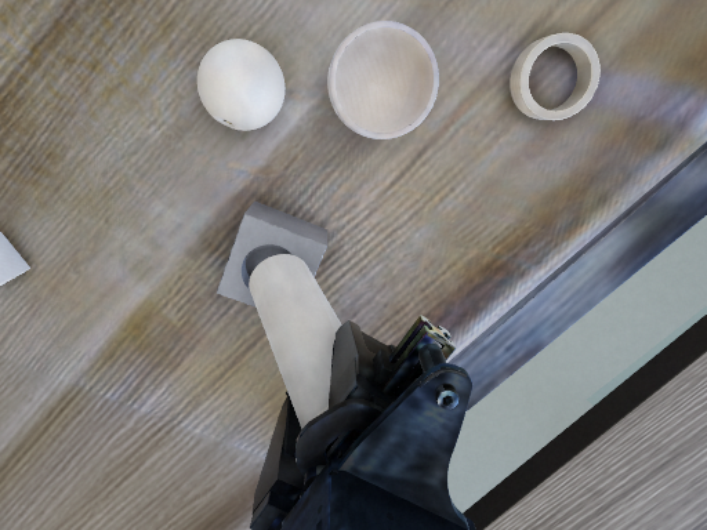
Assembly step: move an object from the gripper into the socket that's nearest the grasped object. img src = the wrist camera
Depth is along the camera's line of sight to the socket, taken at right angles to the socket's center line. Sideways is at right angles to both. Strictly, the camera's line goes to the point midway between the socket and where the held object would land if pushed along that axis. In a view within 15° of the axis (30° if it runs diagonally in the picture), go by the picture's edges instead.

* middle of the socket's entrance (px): (270, 272)
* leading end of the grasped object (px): (280, 280)
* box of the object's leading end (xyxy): [249, 254, 309, 305]
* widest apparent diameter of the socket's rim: 59 px
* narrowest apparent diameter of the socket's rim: 54 px
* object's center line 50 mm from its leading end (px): (311, 347)
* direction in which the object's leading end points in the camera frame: [-0.38, -0.51, 0.77]
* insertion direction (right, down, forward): [-0.04, -0.32, 0.95]
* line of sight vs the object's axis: 37°
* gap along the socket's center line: 22.5 mm
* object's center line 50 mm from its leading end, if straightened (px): (266, 326)
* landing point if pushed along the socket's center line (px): (284, 265)
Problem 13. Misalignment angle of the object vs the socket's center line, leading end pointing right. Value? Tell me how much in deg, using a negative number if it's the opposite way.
-23
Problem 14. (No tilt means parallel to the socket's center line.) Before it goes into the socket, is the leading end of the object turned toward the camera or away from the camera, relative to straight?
toward
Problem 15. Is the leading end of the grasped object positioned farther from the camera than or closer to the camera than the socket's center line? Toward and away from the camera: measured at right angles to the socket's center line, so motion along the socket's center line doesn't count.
closer
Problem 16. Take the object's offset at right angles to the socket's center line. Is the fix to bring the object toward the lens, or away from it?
Away from the lens, 6.0 mm.
